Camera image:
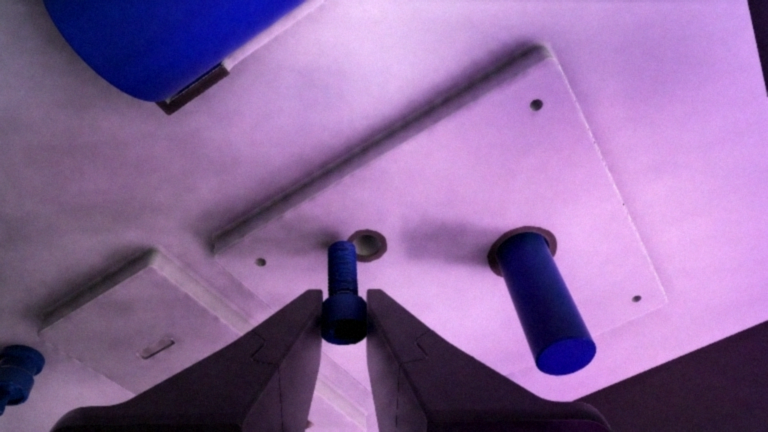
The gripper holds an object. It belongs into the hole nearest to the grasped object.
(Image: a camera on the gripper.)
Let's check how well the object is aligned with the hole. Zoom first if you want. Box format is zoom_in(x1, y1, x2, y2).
zoom_in(270, 180, 450, 360)
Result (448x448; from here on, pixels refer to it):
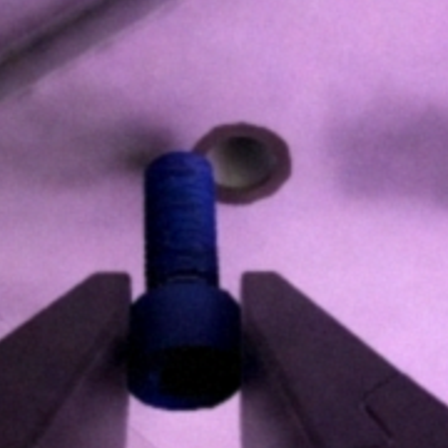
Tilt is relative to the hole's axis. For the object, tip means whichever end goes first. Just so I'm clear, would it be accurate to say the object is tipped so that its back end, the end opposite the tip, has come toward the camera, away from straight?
No
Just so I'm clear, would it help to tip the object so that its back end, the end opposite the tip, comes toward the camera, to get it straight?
Yes
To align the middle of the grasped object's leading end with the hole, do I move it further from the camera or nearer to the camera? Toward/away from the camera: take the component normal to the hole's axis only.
further
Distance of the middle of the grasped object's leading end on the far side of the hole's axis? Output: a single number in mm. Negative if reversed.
-3
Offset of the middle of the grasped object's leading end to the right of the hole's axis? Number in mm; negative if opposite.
-7
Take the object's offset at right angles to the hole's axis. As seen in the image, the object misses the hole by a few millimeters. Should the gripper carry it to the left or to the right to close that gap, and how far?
To the right, 7 mm
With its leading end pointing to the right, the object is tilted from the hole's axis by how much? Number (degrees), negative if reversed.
1
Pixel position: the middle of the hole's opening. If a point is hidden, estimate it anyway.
[239, 165]
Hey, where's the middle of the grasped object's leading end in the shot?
[178, 173]
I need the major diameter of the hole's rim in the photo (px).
74
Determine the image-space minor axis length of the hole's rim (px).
55
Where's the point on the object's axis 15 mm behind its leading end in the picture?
[182, 278]
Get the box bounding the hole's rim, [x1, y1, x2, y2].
[202, 137, 276, 192]
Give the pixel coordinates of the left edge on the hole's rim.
[202, 168]
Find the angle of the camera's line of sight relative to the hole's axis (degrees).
41
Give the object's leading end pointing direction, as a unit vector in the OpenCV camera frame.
[-0.08, -0.72, 0.69]
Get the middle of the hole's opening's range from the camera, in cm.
17.4 cm
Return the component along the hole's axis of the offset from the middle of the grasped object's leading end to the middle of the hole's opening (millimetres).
4
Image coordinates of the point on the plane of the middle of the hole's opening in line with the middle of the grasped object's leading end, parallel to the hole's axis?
[177, 152]
